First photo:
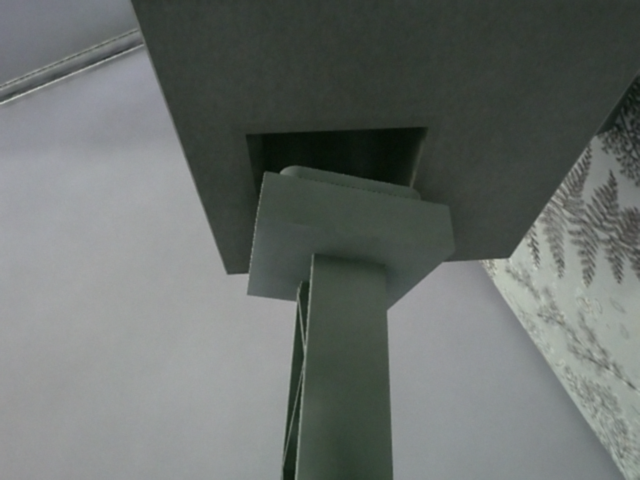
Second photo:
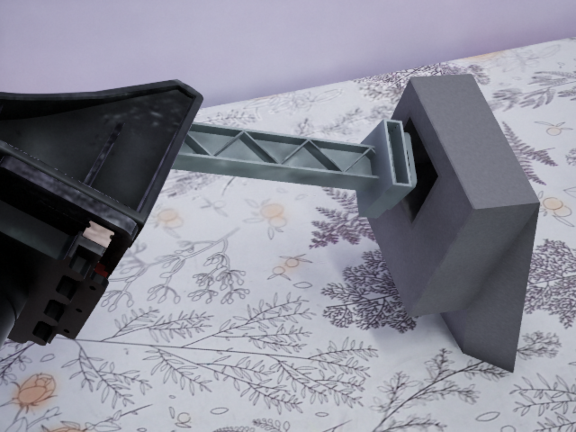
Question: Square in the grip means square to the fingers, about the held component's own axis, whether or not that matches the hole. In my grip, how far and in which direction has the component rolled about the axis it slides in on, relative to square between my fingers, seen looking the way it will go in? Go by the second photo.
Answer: 2° clockwise
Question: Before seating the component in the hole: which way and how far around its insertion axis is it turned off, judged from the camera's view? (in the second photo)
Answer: clockwise 12°
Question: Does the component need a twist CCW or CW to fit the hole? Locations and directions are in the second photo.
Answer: It needs a 12° twist CCW.
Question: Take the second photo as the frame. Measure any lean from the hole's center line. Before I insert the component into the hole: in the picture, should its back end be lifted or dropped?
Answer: Dropped
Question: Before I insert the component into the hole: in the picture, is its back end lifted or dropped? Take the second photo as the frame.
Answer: Lifted
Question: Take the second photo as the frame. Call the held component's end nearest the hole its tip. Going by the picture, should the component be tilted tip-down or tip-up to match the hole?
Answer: tip-up
